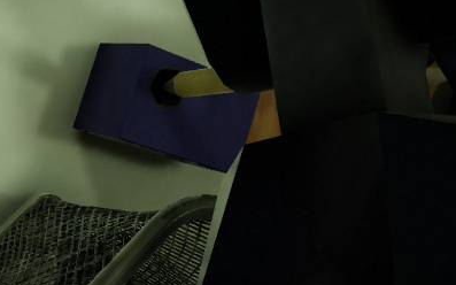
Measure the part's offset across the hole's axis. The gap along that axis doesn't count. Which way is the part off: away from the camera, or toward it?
toward
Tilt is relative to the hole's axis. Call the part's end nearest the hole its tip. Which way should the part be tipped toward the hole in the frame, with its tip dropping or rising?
rising
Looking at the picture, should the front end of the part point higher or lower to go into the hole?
higher
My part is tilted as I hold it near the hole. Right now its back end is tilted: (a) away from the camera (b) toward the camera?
a
